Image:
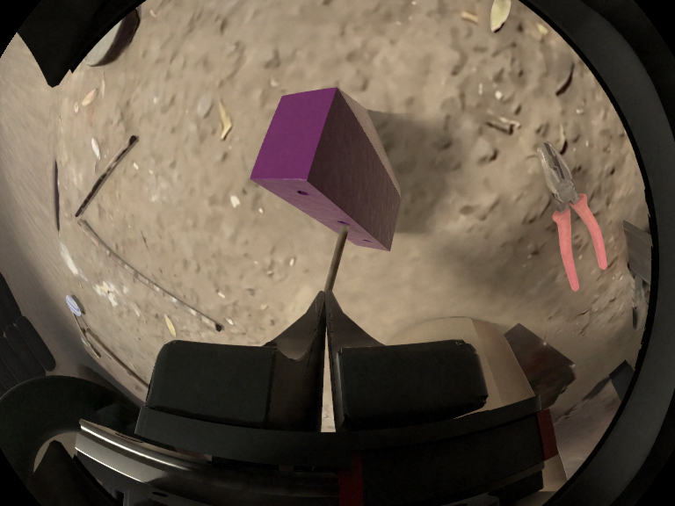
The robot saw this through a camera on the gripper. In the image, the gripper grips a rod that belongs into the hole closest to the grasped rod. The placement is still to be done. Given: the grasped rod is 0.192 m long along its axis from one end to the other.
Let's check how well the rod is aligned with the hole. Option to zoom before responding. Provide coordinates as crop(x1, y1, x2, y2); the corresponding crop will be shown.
crop(290, 200, 390, 300)
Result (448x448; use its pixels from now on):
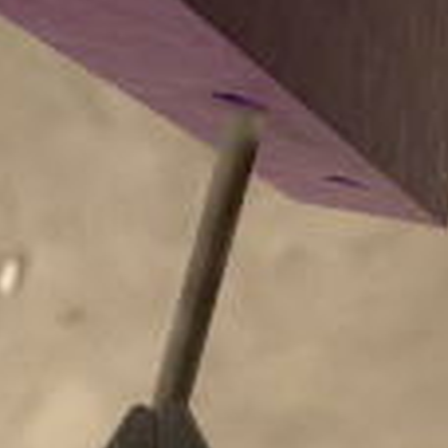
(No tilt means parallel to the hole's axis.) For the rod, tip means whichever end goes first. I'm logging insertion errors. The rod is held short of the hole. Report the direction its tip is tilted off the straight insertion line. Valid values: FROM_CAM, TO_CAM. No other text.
TO_CAM
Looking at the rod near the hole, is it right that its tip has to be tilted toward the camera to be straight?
No
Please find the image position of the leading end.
[248, 114]
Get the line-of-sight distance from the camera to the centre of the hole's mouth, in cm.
15.0 cm
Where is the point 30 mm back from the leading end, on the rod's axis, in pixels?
[186, 341]
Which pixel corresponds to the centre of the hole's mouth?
[235, 99]
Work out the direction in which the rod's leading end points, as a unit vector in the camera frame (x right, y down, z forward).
[0.26, -0.96, -0.05]
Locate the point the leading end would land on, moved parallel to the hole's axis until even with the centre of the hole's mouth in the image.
[250, 107]
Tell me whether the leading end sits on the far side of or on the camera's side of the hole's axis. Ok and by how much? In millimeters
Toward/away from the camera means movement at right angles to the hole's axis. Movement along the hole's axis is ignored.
Can't tell exactly from this view: somewhere between 5.0 mm to the camera's side and 6.0 mm to the far side. A closer look or another angle would help.
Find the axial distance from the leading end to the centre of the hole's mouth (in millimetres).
1.0 mm
